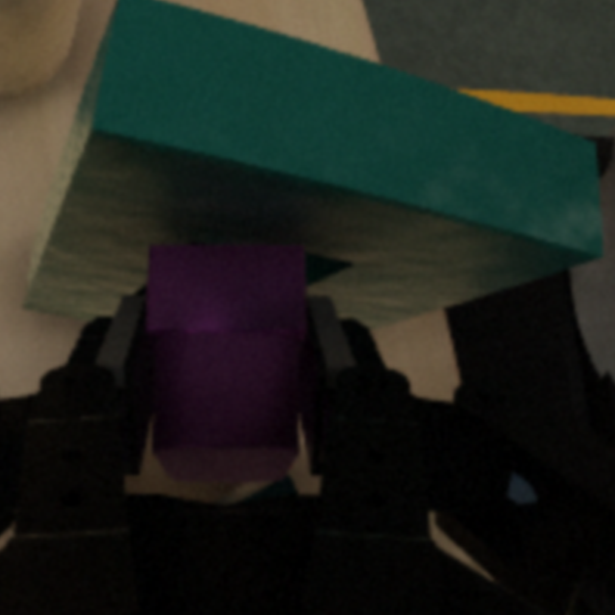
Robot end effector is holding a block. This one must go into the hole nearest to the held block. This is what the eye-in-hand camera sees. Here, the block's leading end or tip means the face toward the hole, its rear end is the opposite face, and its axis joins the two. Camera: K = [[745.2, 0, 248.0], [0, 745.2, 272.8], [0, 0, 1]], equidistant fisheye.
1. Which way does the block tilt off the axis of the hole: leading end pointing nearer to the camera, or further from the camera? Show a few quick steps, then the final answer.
If it were straight, the block would be seen about 77° from end-on
It's seen about 70° from end-on
Its rear end leans 77 - 70 = 7° nearer to the camera, so its leading end points further from the camera
Answer: Further
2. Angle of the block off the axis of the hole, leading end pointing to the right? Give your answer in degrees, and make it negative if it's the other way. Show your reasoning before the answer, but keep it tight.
Leading end at [226, 300]
30 mm back along its center line: [226, 427]
If it were straight, that would be at [213, 428]
The difference has a component of 12.2 px to the right
At about 4.48 px/mm, that's 12.2 / 4.48 = 2.7 mm
Its rear end leans asin(2.7 / 30) = 5° that way, so its leading end points to the left
Answer: -5
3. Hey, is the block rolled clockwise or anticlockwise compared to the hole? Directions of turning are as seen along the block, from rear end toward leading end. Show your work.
Across its leading end, its midline runs from [161, 299] to [292, 300]
Matched to the hole, that would run from [163, 292] to [286, 307]
So it's rolled about 20° anticlockwise
Answer: Anticlockwise
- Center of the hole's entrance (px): [229, 281]
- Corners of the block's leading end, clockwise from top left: [148, 243], [305, 244], [282, 340], [171, 339]
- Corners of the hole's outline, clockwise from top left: [132, 295], [202, 231], [356, 263], [247, 315]
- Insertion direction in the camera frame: [0.09, -0.96, 0.26]
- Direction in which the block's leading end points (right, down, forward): [-0.01, -0.93, 0.38]
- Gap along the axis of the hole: 7.7 mm
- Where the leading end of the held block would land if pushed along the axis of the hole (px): [230, 268]
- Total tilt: 9 degrees
